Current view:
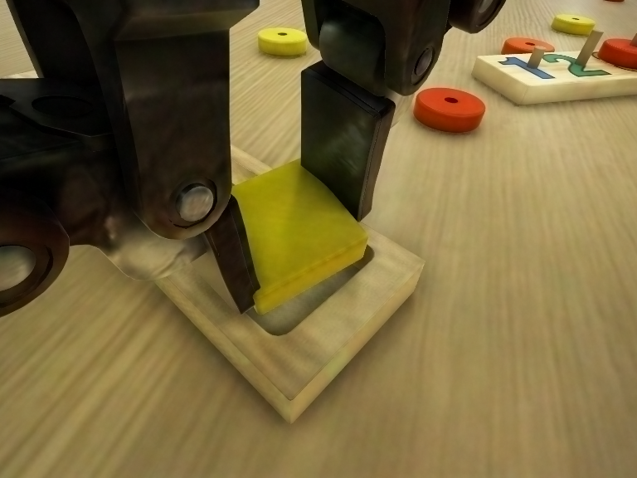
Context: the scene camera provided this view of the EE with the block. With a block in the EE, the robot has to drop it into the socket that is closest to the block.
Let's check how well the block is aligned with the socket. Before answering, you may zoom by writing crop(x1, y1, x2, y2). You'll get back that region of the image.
crop(60, 100, 380, 420)
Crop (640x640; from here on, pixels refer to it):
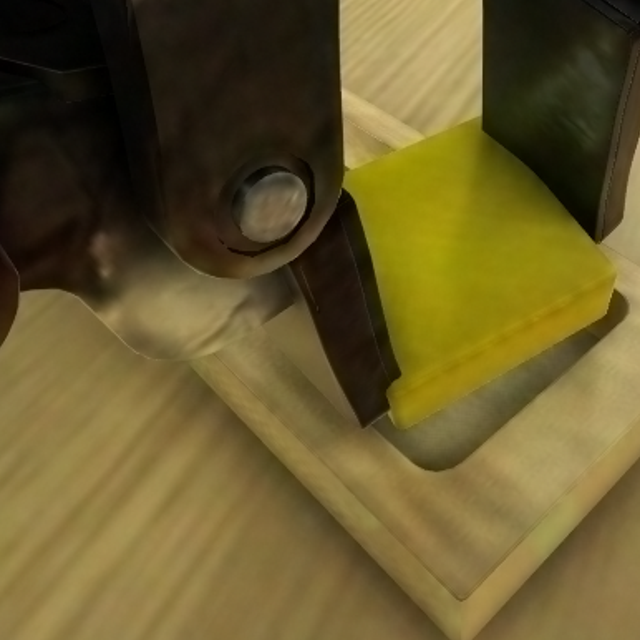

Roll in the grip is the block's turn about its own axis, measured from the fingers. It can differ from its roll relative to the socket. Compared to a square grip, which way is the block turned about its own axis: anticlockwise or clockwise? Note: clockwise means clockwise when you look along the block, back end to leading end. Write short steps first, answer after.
Across its leading end, its midline runs from [341, 335] to [542, 234]
Square in the fingers, that would run from [354, 352] to [529, 220]
So it's rolled about 11° clockwise
=> Clockwise

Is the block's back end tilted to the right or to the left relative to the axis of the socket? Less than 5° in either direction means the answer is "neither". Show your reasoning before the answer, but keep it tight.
Leading end at [447, 282]
10 mm back along its center line: [444, 238]
If it were straight, that would be at [446, 226]
The difference has a component of 2.3 px to the left
At about 7.99 px/mm, that's 2.3 / 7.99 = 0.3 mm
Its back end leans asin(0.3 / 10) = 2° that way, so its leading end points to the right
=> neither

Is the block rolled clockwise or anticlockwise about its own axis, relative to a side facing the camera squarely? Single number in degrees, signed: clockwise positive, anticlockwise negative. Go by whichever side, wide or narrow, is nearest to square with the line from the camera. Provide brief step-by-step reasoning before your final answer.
Across its leading end, its midline runs from [341, 335] to [542, 234]
Square to the camera, that would run from [330, 291] to [561, 273]
So it's rolled about 26° anticlockwise
=> -26

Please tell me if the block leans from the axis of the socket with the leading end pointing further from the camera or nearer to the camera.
Further

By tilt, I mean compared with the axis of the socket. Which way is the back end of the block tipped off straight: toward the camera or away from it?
The back end is tipped toward the camera.

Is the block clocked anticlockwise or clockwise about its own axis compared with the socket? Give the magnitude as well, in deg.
14° clockwise
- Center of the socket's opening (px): [444, 304]
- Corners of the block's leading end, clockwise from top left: [291, 249], [484, 162], [609, 316], [399, 436]
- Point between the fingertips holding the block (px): [448, 278]
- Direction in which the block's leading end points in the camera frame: [-0.04, 0.55, 0.83]
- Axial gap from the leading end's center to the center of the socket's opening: 4.7 mm
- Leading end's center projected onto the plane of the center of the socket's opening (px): [448, 305]
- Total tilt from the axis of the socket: 12°
